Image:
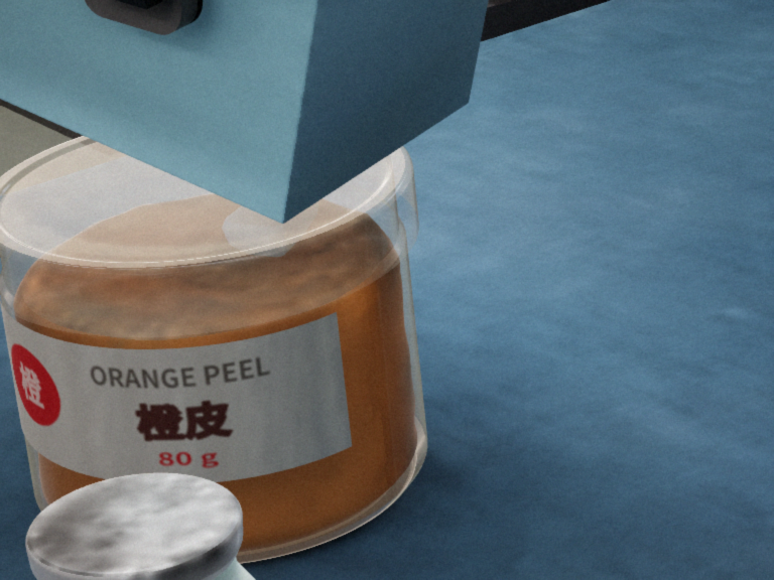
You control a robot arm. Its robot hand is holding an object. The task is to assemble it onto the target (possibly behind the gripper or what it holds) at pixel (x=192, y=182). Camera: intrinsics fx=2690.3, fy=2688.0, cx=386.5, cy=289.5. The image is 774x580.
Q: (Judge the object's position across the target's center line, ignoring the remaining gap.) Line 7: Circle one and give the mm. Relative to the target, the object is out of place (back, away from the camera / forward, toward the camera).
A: Back, away from the camera, 13.8 mm
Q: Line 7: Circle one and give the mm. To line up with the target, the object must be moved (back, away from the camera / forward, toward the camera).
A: Forward, toward the camera, 13.8 mm
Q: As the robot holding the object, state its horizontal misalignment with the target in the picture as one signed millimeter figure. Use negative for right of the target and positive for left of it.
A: -9.7 mm
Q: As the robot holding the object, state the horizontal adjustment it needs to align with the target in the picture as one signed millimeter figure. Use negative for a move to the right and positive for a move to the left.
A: +9.7 mm
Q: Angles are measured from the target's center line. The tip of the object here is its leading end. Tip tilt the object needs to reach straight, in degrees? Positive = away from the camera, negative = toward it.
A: -9°
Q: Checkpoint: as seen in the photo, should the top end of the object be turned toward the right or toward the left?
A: left
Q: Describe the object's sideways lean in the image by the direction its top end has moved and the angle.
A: Right, 14°
